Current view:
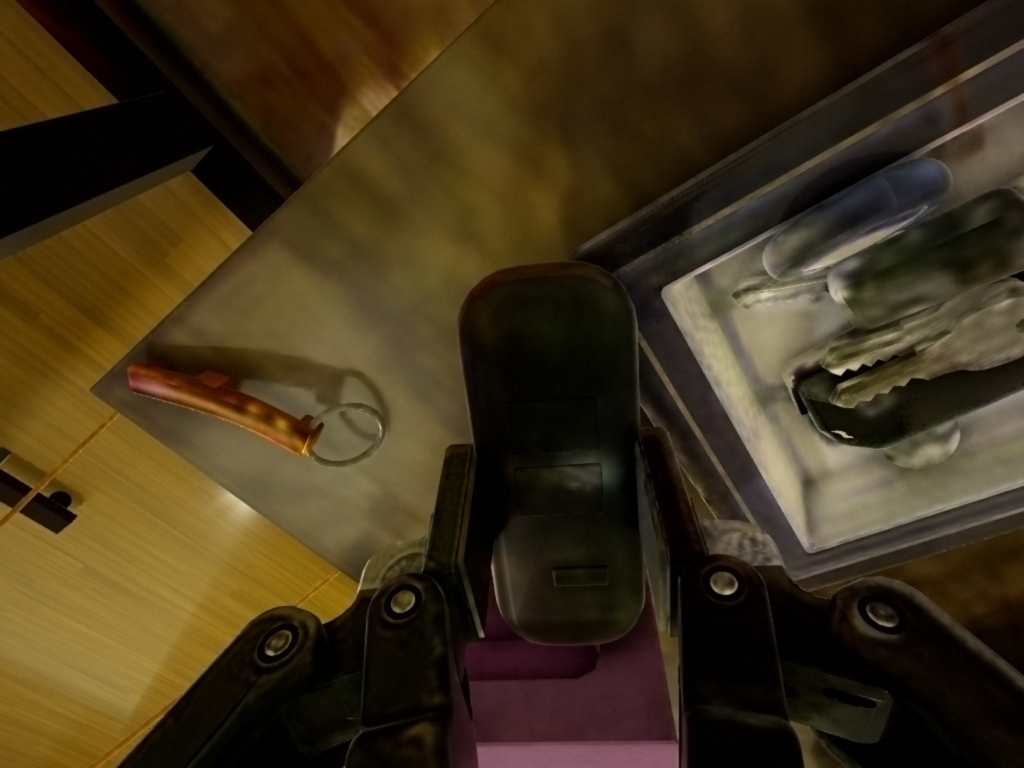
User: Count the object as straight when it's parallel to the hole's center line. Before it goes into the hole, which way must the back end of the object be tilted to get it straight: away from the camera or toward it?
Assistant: The back end must be tilted 13° toward the camera.
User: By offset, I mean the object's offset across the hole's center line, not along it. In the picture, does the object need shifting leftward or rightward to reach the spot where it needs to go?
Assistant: It needs shifting leftward.
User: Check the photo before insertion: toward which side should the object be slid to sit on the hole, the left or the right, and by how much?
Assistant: The left, 14.5 mm
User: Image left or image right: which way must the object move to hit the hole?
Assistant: Image left
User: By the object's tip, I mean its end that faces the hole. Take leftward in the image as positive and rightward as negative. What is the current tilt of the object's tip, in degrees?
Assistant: 2°
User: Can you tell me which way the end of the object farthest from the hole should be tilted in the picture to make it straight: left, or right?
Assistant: Left
